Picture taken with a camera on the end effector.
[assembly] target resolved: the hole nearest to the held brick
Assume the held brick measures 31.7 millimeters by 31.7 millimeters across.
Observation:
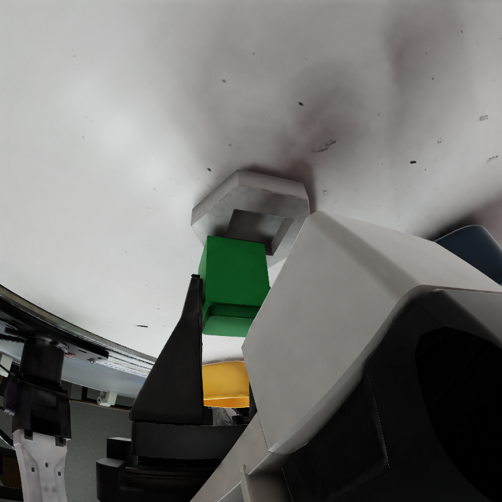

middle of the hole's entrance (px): (255, 234)
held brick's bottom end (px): (229, 257)
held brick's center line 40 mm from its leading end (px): (231, 321)
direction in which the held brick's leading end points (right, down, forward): [-0.07, -0.79, 0.61]
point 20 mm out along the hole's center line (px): (259, 264)
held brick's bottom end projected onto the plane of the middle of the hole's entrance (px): (229, 249)
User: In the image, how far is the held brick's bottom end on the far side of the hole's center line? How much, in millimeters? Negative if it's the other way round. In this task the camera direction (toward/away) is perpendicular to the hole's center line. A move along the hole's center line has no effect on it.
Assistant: 11.1
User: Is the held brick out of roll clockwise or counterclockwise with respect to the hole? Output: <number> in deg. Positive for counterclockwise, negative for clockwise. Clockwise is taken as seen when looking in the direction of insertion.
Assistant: -1
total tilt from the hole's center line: 0 deg
